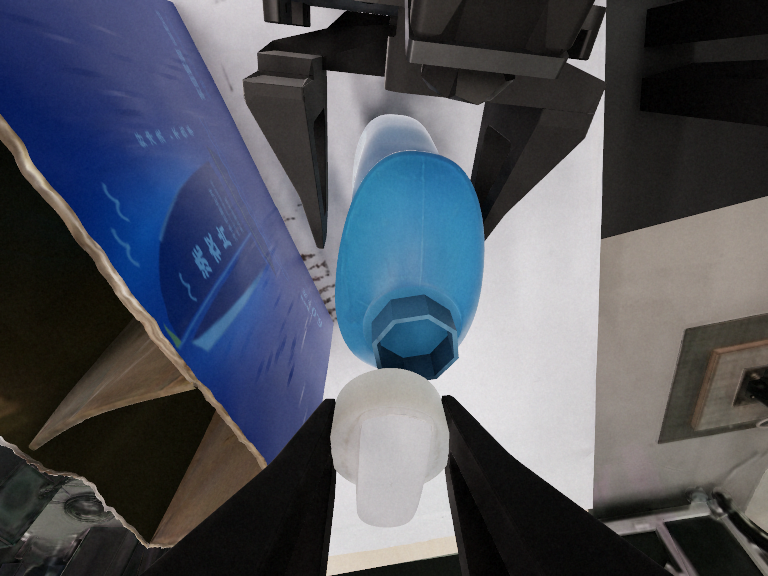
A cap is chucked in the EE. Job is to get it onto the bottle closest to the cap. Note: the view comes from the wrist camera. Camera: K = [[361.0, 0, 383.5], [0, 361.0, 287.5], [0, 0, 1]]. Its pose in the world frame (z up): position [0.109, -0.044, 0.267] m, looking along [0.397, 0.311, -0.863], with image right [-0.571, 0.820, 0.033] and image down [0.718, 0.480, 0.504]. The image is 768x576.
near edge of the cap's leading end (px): (382, 367)
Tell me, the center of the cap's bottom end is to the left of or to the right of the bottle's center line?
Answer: left
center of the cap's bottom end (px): (388, 410)
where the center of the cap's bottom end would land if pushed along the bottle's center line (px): (387, 388)
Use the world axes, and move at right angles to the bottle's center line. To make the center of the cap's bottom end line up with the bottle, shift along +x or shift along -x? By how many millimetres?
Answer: -x, 17 mm
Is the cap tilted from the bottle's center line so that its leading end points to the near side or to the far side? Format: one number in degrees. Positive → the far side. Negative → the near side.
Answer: 4
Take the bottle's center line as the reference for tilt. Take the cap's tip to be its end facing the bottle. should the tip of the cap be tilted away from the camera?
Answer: no
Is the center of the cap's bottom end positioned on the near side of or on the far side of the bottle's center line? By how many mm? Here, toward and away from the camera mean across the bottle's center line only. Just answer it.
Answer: far side, 14 mm
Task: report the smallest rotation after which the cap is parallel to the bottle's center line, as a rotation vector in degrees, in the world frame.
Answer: [-3, 3, 0]
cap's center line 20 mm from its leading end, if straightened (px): (392, 475)
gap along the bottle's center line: 9 mm
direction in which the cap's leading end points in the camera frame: [-0.02, -0.44, 0.90]
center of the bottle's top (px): (416, 351)
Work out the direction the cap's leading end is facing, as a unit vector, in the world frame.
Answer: [0.05, 0.05, -1.00]
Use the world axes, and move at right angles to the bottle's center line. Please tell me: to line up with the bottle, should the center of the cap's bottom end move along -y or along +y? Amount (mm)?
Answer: -y, 1 mm
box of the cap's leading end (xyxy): [334, 367, 442, 448]
